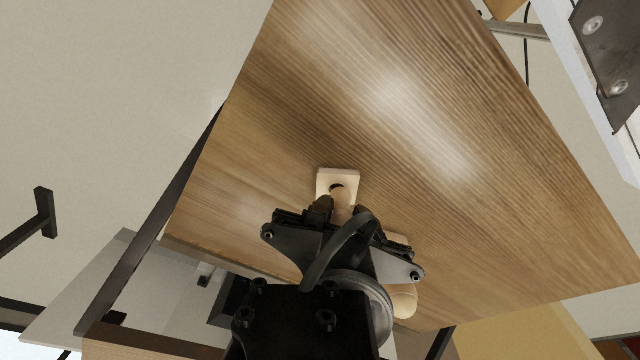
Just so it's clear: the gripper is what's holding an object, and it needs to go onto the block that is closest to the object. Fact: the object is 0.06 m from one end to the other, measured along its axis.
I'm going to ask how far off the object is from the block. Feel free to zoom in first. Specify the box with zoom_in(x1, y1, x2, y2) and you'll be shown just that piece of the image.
zoom_in(280, 150, 400, 270)
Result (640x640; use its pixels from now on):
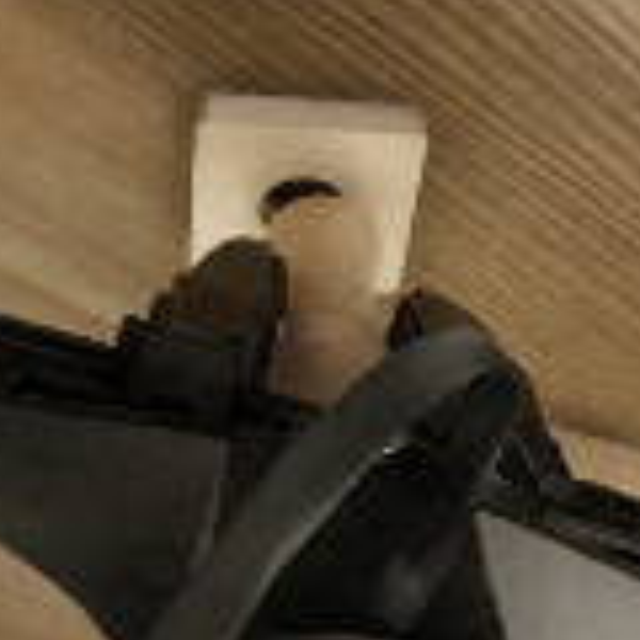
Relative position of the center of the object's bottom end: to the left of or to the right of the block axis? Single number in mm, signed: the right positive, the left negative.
+4.0
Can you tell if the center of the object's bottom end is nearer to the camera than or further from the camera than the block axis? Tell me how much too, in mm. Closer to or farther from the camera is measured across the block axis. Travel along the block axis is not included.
further, 2.1 mm
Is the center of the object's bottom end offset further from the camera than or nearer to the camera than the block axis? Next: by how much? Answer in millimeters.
further, 2.1 mm
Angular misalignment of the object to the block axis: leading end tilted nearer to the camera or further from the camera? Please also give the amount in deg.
further, 24 deg
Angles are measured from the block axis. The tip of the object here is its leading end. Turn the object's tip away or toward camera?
toward
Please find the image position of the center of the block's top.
(301, 212)
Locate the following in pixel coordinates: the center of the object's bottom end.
(322, 252)
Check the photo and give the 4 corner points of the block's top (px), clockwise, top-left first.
(193, 121), (428, 135), (397, 293), (189, 280)
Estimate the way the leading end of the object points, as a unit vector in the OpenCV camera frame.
[0.09, -0.27, 0.96]
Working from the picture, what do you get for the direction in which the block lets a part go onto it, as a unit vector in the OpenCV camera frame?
[0.06, -0.64, 0.77]
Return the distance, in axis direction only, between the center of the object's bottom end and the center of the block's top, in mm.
9.7 mm
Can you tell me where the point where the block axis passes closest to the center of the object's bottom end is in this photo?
(301, 245)
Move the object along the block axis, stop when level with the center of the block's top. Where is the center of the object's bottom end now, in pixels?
(321, 220)
